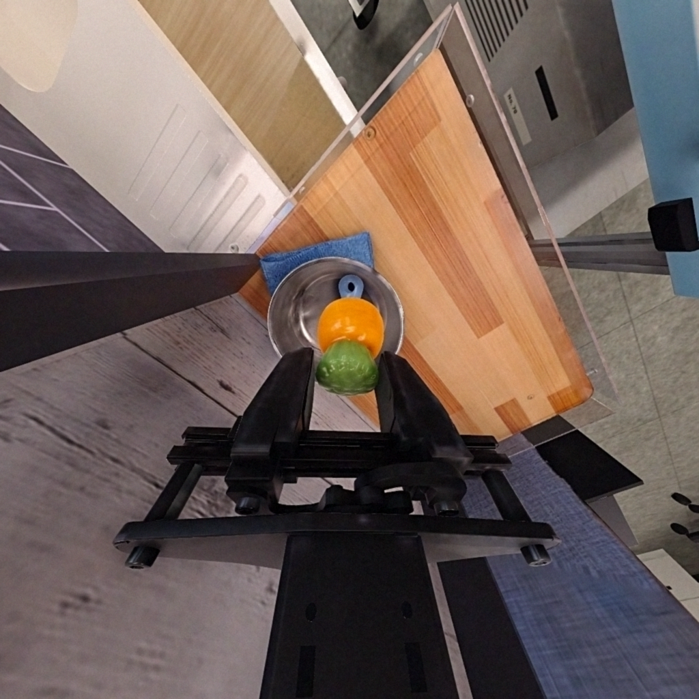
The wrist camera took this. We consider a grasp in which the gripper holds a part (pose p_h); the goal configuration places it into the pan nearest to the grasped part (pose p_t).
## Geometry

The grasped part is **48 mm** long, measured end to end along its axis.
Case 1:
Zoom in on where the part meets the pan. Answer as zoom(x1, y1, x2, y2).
zoom(240, 160, 560, 480)
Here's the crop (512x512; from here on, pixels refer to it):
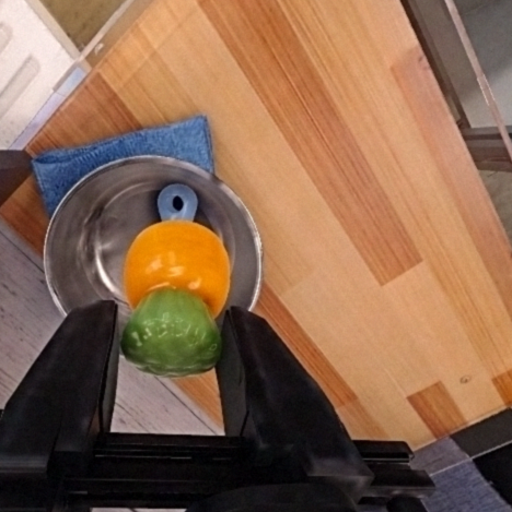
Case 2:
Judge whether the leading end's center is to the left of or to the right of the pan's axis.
right
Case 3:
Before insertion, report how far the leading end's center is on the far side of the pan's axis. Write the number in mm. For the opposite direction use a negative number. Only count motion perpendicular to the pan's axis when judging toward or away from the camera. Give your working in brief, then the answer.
Leading end at [177, 255], pan at [154, 274]
Gap along the axis ≈ 39.4 mm
Pushed straight in, it lands at [178, 232]
Its miss has a component of 44.7 px to the near side
Scale that way ≈ 1.88 px/mm
Offset = 44.7 / 1.88 = 23.8 mm
=> -23.8
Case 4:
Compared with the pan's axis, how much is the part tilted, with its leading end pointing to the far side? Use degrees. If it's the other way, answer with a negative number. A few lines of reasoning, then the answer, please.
If it were straight, the part would be seen about 17° from end-on
It's seen about 42° from end-on
Its rear end leans 42 - 17 = 25° to the far side, so its leading end points to the near side
=> -25
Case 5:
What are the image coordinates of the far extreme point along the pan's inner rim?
[144, 360]
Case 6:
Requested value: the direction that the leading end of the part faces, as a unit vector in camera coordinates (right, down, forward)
[0.03, -0.76, 0.65]
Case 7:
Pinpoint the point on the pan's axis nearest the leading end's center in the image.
[148, 306]
